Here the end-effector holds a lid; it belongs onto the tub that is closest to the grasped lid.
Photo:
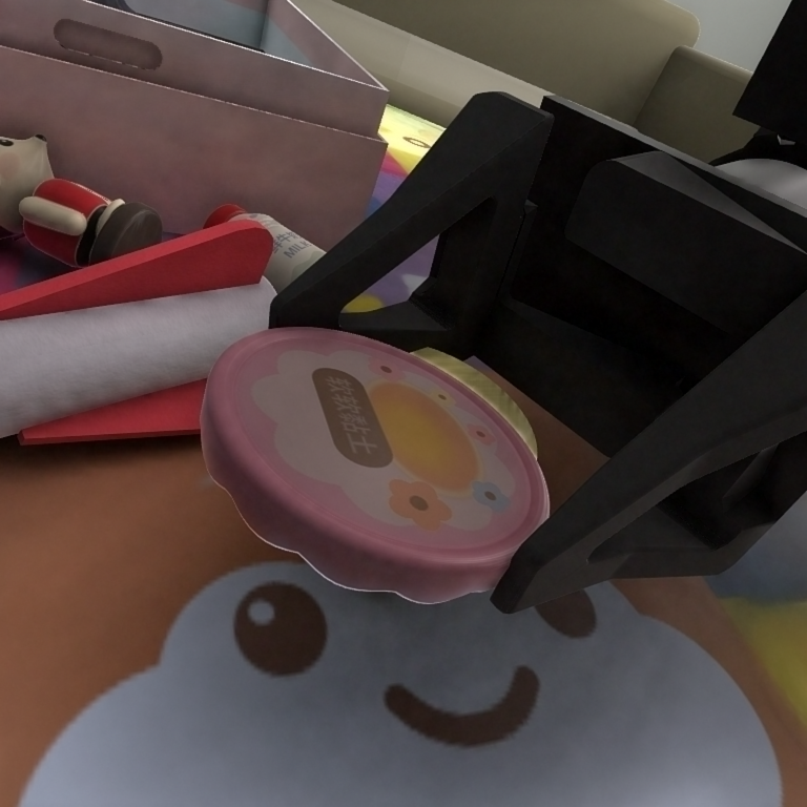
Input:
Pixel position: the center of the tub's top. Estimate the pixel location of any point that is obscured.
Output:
[428, 408]
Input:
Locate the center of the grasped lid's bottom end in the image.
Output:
[372, 462]
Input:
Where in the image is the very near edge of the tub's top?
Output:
[397, 482]
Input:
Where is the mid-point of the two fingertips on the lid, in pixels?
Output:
[374, 444]
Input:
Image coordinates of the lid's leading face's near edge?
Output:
[314, 578]
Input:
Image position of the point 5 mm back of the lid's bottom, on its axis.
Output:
[383, 439]
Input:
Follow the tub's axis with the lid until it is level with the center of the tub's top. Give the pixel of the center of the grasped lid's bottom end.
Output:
[359, 492]
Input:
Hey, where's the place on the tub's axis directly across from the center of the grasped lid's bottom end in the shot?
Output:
[440, 382]
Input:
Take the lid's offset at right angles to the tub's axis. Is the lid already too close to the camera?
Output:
Yes
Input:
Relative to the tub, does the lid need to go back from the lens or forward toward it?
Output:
Back from the lens, 33 mm.
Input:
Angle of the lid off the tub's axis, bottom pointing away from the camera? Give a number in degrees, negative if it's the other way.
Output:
-6
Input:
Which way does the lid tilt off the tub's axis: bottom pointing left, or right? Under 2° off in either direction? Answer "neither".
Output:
left
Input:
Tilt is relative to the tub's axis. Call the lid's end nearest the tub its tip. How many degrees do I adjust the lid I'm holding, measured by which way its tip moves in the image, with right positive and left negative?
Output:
3°
